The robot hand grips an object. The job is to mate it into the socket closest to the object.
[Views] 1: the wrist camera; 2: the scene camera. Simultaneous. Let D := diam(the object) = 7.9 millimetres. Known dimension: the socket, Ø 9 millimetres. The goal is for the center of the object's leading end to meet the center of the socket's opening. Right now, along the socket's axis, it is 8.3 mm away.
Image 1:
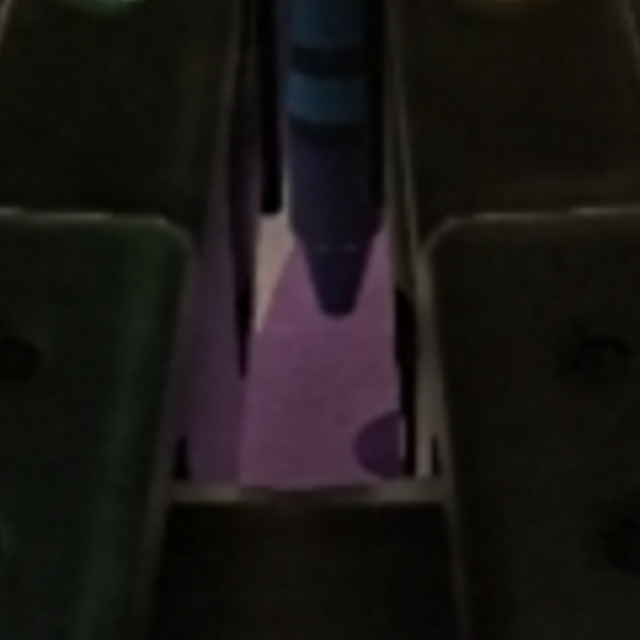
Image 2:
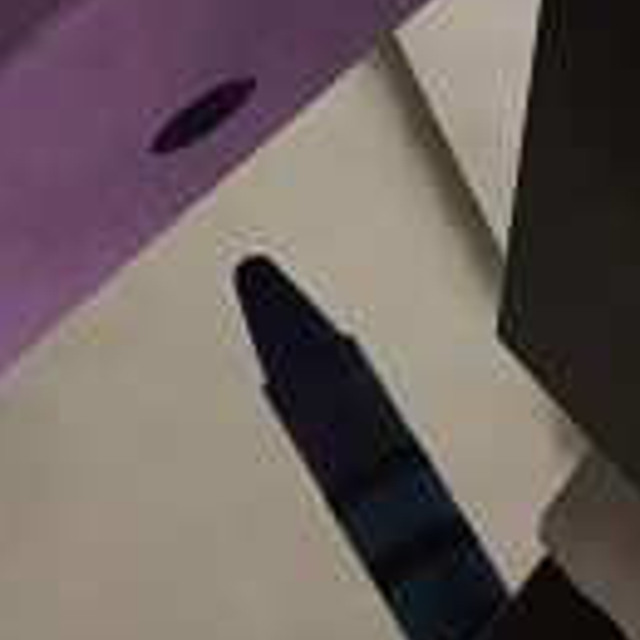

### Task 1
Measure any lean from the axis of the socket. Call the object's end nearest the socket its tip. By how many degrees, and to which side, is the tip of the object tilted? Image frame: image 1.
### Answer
5.1° to the left
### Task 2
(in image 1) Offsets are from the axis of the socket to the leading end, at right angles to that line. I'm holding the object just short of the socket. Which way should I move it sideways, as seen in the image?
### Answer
Right.
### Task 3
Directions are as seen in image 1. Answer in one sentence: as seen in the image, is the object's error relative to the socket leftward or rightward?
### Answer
Its error is leftward.
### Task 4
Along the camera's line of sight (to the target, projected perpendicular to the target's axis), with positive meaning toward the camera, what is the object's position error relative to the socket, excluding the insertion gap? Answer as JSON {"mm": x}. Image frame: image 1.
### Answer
{"mm": -8}
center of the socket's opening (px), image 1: (409, 444)
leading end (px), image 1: (337, 313)
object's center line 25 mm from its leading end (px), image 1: (333, 46)
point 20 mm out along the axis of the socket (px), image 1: (387, 246)
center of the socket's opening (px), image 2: (203, 116)
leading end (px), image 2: (245, 259)
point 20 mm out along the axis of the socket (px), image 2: (362, 343)
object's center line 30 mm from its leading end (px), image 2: (456, 611)
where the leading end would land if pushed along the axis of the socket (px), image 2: (182, 168)
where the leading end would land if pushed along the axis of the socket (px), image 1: (347, 390)
